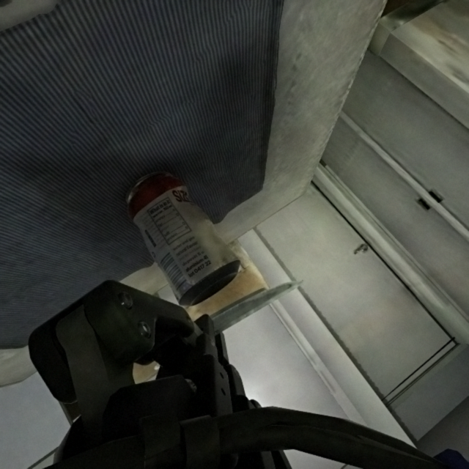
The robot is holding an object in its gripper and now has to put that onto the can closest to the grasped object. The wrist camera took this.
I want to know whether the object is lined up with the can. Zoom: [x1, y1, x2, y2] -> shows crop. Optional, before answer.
[160, 230, 290, 360]
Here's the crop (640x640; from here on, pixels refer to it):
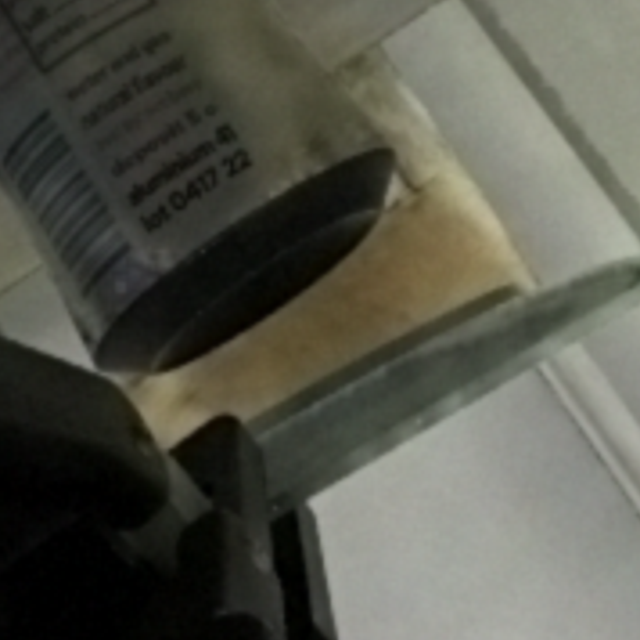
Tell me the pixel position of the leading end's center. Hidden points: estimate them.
[326, 391]
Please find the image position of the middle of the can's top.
[263, 293]
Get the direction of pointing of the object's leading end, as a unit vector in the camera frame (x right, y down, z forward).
[-0.48, -0.84, 0.27]
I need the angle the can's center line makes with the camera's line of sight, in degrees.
80°
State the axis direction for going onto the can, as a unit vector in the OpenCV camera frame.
[-0.56, -0.78, 0.29]
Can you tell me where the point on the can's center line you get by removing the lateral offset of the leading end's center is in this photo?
[327, 394]
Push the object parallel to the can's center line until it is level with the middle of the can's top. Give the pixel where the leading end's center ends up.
[260, 288]
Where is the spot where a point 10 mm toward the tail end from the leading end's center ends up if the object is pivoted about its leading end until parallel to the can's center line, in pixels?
[357, 441]
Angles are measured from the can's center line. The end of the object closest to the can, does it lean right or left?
It leans right.
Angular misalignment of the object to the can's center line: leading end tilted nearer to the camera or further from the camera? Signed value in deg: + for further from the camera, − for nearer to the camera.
-2
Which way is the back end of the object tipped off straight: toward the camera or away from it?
The back end is tipped away from the camera.
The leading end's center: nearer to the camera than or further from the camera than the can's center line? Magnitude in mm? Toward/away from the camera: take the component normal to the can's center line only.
Hard to tell from this view: probably between 10.0 mm nearer and 7.0 mm further. A closer look or another angle would help.
